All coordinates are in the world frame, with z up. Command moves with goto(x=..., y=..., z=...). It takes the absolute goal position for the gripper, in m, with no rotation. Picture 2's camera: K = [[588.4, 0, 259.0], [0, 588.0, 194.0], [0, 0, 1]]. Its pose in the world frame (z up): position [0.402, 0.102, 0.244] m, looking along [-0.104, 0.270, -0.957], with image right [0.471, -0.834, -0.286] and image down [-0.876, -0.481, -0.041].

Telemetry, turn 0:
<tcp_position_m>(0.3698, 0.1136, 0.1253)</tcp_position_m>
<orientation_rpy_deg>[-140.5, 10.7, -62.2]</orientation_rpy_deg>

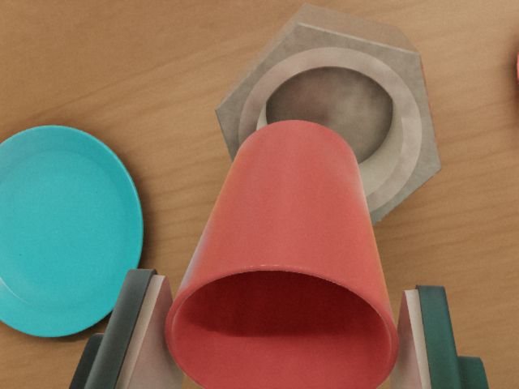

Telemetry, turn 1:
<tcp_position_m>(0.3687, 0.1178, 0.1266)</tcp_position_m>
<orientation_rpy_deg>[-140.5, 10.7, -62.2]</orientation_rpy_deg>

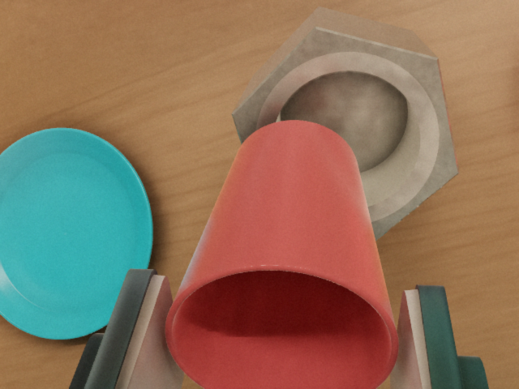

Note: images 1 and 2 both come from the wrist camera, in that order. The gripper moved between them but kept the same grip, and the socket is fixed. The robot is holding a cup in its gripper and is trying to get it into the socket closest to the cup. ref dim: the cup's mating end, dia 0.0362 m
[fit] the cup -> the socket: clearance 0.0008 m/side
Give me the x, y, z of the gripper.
(0.3687, 0.1178, 0.1266)

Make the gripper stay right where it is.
goto(x=0.3687, y=0.1178, z=0.1266)

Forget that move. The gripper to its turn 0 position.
goto(x=0.3698, y=0.1136, z=0.1253)
